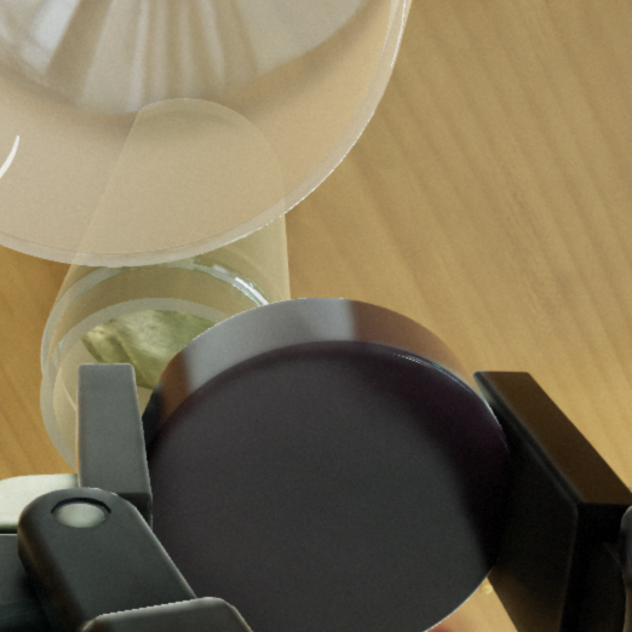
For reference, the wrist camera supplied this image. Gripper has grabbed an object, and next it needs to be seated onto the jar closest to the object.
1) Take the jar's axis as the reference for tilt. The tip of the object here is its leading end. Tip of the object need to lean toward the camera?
Yes
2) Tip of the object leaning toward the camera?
No
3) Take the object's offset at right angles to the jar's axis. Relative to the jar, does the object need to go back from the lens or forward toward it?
Back from the lens, 16.3 mm.
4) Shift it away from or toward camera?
Away
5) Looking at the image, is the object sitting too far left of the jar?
No
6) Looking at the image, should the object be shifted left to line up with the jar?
Yes
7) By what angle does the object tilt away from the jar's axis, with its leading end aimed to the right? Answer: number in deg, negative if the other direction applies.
-7
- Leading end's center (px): (306, 458)
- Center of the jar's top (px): (162, 406)
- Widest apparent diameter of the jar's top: 249 px
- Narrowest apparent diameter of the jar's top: 206 px
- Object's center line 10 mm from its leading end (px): (320, 504)
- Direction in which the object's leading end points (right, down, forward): [0.02, -0.41, 0.91]
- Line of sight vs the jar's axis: 33°
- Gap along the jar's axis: 35.9 mm
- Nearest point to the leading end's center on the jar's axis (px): (147, 554)
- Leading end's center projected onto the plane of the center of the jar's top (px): (295, 317)
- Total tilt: 7°
